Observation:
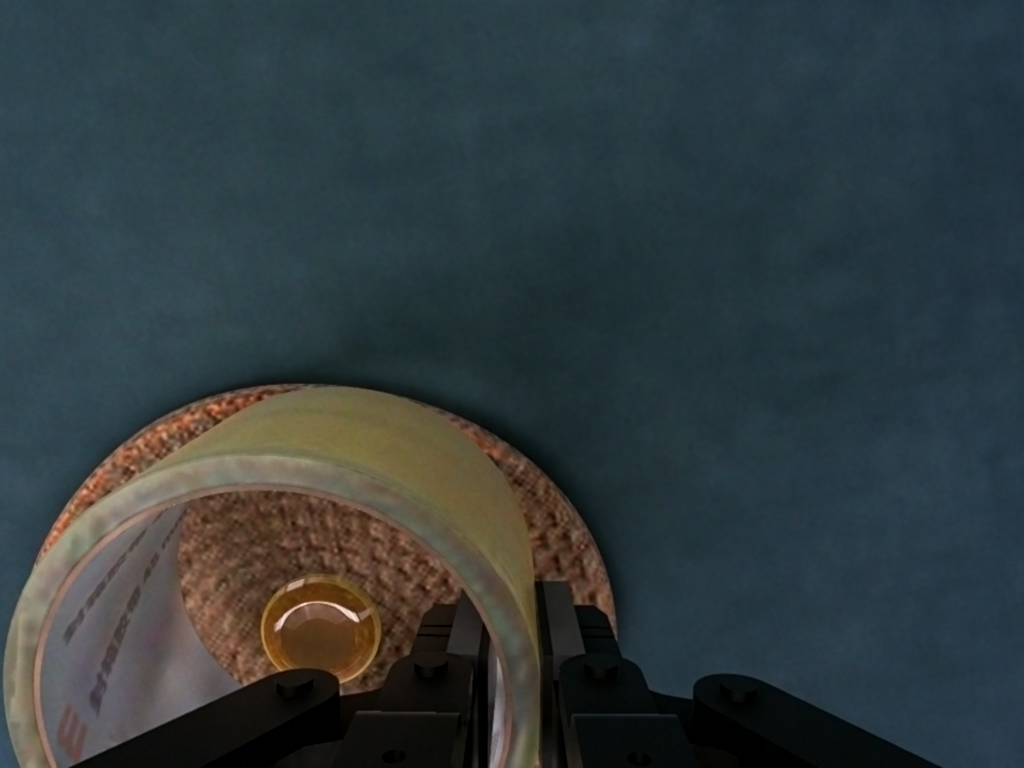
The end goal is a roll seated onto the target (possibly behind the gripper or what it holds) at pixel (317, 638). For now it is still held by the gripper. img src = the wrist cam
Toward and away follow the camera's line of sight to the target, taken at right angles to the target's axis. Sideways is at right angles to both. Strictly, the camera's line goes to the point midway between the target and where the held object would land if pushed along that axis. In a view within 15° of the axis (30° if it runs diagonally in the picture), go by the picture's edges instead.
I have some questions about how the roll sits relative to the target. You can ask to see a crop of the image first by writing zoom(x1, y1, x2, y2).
zoom(130, 248, 650, 768)
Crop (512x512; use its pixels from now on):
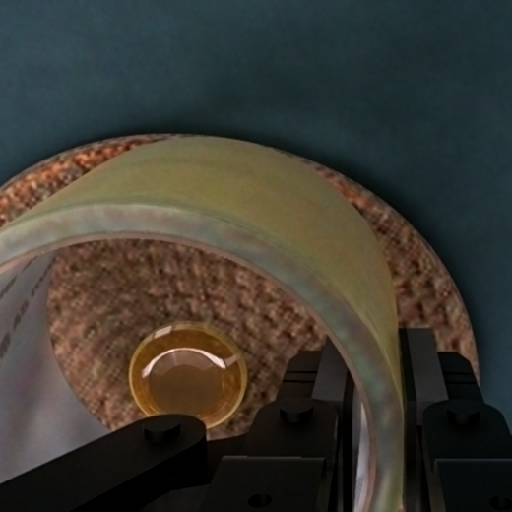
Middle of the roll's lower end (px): [209, 320]
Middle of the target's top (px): [184, 384]
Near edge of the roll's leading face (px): [285, 154]
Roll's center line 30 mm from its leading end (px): [176, 386]
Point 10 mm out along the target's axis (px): [175, 405]
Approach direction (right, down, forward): [-0.02, -0.18, 0.98]
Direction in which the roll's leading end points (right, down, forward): [0.00, -0.19, 0.98]
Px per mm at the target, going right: 3.9
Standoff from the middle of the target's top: 9.1 mm
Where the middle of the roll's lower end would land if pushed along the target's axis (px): [216, 304]
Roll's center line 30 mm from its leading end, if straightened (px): [179, 384]
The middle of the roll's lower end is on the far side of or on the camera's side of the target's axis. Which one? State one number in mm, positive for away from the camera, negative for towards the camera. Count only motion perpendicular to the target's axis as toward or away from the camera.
-23.3
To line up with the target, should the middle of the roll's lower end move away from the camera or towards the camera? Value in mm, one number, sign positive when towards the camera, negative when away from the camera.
-23.3
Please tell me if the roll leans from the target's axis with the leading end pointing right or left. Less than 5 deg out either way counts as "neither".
neither
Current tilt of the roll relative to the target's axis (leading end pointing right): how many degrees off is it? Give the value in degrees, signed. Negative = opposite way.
1
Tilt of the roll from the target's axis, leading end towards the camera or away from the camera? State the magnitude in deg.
Towards, 1 deg
